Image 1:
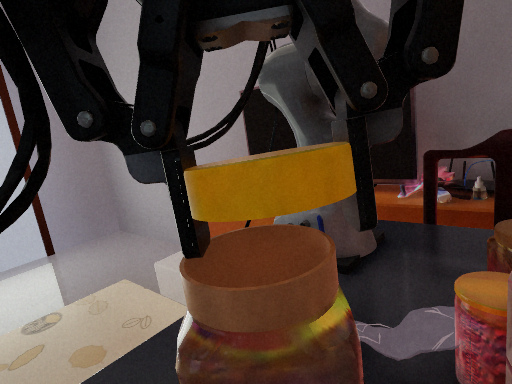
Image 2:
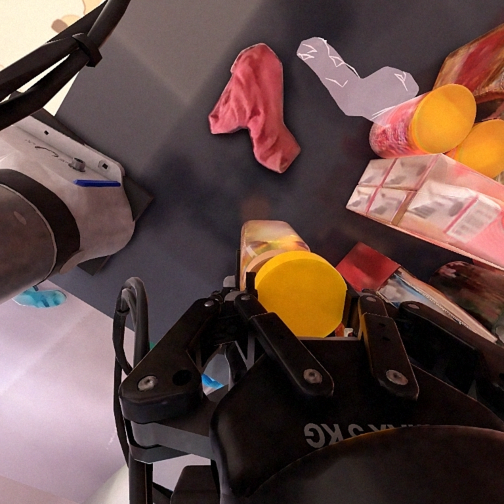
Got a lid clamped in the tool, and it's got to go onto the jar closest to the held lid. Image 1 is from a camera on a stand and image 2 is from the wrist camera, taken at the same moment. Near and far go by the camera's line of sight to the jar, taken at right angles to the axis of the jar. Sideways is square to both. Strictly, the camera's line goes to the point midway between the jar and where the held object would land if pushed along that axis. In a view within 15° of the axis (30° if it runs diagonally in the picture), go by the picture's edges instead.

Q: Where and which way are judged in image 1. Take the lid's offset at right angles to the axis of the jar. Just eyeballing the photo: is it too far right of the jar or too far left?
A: It's too far right.
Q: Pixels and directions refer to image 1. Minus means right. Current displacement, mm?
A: -8.1 mm
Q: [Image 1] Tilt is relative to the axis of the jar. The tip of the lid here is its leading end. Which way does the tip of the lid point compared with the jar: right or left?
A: Right
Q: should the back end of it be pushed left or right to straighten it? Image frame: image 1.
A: right
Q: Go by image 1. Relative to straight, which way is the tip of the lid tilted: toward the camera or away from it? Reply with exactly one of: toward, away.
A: toward
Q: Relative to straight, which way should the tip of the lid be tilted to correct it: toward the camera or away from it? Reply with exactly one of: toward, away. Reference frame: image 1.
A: away
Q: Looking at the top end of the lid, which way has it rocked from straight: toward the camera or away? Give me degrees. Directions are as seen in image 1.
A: Away from the camera, 4°
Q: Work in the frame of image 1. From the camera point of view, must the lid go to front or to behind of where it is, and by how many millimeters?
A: To front, 6.1 mm
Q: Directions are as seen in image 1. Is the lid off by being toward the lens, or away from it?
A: Away from the lens, 6.1 mm.
